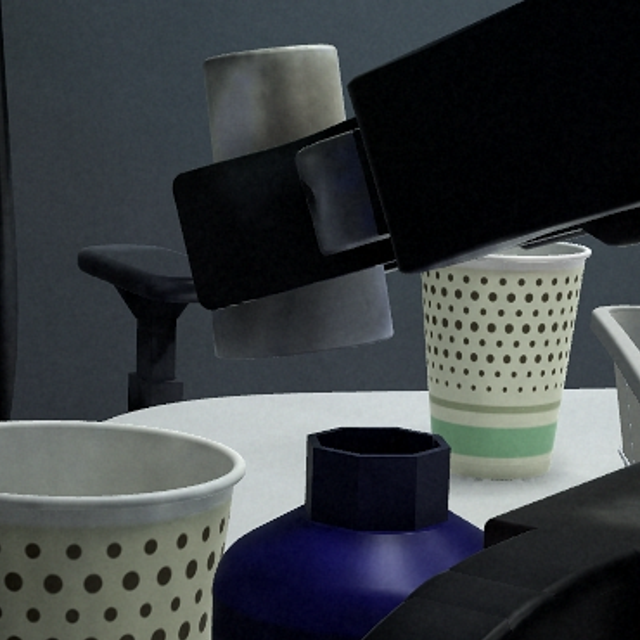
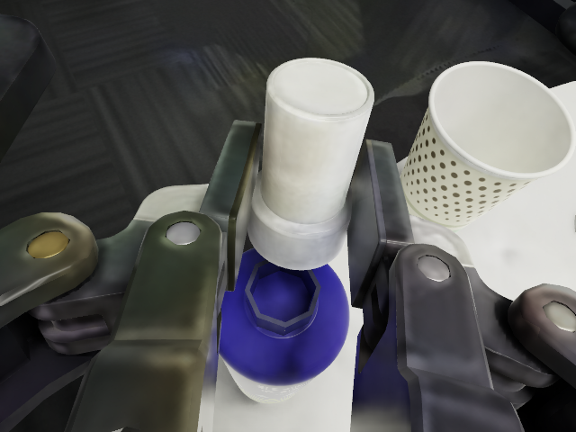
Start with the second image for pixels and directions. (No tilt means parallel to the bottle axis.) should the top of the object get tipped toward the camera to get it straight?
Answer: yes
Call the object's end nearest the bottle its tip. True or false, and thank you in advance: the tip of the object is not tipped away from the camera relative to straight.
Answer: True
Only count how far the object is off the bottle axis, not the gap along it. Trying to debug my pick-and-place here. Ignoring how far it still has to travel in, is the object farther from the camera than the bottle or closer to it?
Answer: Farther
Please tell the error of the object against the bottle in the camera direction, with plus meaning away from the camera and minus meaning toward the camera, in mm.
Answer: +14 mm
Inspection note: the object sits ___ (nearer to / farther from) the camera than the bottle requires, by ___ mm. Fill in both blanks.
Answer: Farther from, 14 mm
